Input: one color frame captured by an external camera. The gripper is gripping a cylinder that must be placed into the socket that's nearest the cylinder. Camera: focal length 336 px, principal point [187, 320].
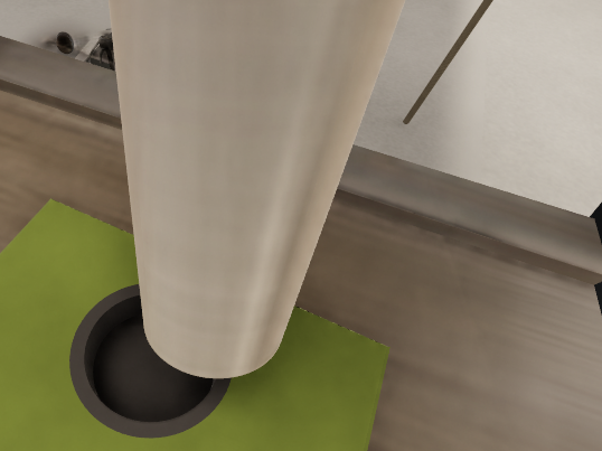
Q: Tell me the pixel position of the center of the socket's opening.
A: [153, 352]

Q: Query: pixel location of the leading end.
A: [212, 320]

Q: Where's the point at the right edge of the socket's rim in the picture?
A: [220, 360]

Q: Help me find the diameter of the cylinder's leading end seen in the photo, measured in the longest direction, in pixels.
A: 139 px

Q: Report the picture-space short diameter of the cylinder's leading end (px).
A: 102 px

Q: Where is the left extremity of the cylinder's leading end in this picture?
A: [144, 315]

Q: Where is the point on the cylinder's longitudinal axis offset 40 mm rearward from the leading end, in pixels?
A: [238, 102]

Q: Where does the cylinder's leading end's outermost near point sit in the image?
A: [208, 378]

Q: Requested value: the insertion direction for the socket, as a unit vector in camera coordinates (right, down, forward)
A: [-0.07, 0.43, 0.90]

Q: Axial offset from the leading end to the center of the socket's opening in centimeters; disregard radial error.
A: 1.58 cm

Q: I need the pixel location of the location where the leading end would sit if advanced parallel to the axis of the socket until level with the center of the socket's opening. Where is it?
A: [204, 347]

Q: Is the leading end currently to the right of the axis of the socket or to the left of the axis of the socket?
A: Right

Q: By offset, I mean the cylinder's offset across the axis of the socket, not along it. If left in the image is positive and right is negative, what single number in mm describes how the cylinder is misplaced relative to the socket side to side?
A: -12.6 mm

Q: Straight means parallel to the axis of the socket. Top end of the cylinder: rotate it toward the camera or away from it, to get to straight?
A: Toward

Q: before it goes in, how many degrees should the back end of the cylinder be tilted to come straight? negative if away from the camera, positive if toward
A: +17°

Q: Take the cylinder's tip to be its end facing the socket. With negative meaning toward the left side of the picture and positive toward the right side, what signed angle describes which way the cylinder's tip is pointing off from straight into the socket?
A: +4°

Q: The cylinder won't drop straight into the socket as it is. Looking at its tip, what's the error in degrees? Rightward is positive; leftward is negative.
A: +4°

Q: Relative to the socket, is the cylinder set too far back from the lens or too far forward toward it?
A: Too far back from the lens, 3.1 mm.

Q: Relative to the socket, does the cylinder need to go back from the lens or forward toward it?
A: Forward toward the lens, 3.1 mm.
